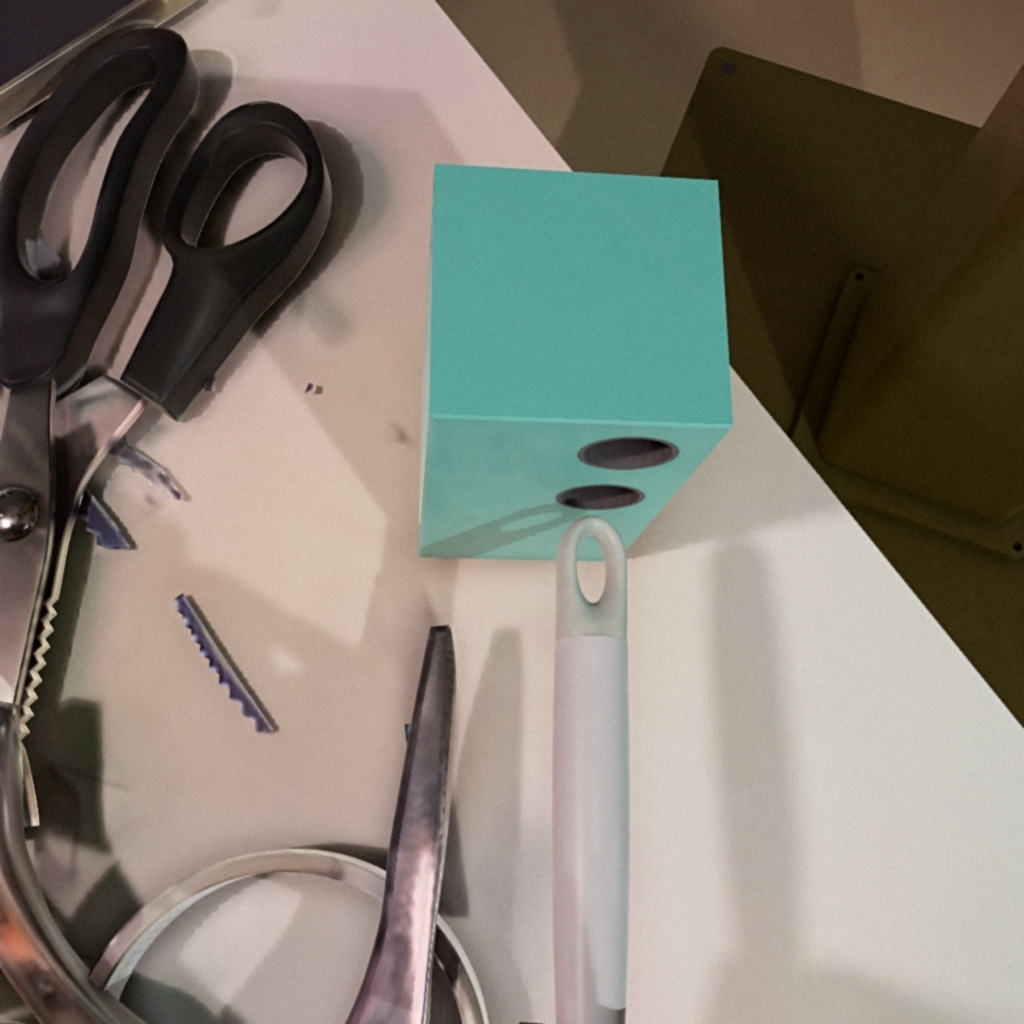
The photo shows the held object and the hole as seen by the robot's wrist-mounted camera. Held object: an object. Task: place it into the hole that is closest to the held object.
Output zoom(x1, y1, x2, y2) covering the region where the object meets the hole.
zoom(360, 440, 790, 870)
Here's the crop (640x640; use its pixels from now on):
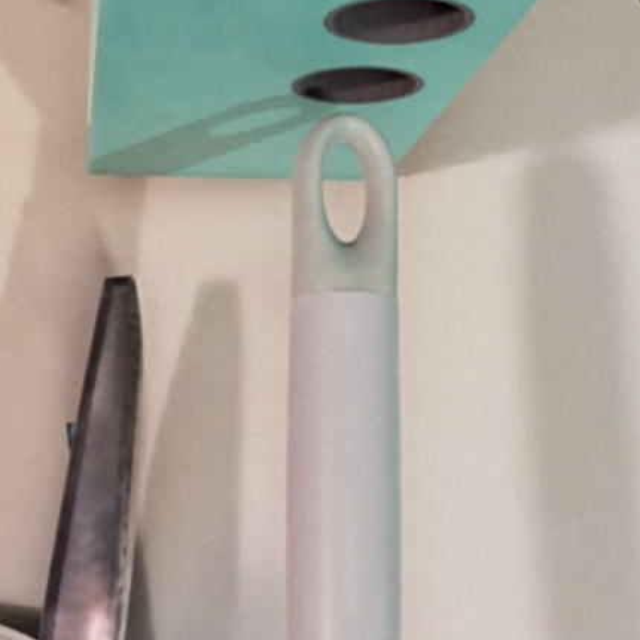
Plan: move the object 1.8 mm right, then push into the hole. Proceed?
No. Tilt the object's rear end 4° to the far side, pivoting on its leading end. Then make that move, and guide it straight in.
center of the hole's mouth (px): [357, 85]
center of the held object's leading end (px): [344, 114]
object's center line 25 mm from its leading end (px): [344, 304]
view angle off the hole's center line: 73°
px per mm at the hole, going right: 7.7
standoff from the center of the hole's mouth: 3.8 mm
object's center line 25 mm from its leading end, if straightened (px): [348, 307]
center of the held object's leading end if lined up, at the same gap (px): [358, 113]
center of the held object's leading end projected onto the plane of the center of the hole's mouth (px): [343, 86]
